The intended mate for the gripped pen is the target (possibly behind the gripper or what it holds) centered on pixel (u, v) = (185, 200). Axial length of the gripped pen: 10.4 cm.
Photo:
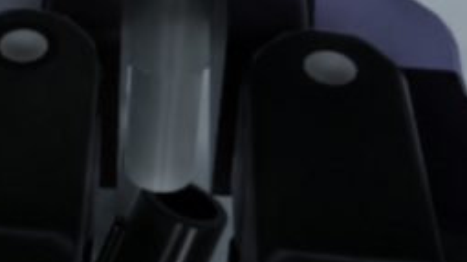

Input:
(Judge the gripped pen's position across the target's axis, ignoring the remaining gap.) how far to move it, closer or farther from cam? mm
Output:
farther, 7 mm
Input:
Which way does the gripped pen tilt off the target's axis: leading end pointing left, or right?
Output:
Right
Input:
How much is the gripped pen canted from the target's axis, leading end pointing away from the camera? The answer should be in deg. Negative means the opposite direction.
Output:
16
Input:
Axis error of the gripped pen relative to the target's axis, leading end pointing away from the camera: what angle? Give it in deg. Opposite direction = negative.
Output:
16
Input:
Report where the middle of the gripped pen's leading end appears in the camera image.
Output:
(159, 169)
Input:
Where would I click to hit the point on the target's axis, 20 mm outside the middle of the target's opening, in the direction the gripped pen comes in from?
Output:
(244, 68)
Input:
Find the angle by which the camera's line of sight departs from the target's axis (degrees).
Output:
65°
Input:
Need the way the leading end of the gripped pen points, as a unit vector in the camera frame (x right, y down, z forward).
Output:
[0.02, 0.85, 0.52]
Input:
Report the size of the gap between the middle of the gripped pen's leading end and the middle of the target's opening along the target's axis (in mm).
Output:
6 mm
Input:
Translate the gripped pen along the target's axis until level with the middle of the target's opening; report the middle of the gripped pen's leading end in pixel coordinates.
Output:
(143, 206)
